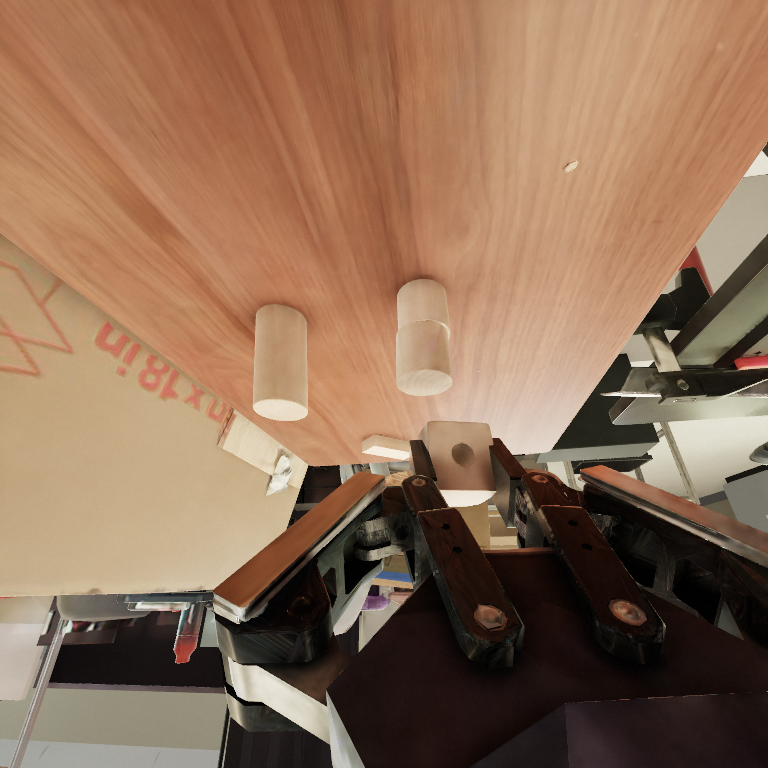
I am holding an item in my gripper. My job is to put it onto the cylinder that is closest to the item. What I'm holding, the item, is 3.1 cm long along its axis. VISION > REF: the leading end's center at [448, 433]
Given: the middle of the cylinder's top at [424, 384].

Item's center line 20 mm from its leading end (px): [453, 475]
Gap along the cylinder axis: 28 mm
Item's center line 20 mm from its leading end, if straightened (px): [452, 476]
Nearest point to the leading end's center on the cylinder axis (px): [427, 435]
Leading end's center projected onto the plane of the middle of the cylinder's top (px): [443, 381]

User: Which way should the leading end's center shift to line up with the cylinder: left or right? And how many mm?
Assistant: Left, 10 mm

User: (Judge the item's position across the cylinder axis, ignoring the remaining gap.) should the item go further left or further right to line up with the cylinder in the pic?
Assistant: further left

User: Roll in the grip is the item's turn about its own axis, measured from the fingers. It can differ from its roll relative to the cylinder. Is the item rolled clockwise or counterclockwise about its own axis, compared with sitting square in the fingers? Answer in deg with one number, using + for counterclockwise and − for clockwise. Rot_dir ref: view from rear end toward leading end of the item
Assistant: -9

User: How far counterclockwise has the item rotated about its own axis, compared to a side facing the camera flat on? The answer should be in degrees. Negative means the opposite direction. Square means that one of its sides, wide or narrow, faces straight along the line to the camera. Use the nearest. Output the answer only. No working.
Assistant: -20

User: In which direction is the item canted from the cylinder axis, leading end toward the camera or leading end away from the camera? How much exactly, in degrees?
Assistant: Away, 2°
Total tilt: 2°
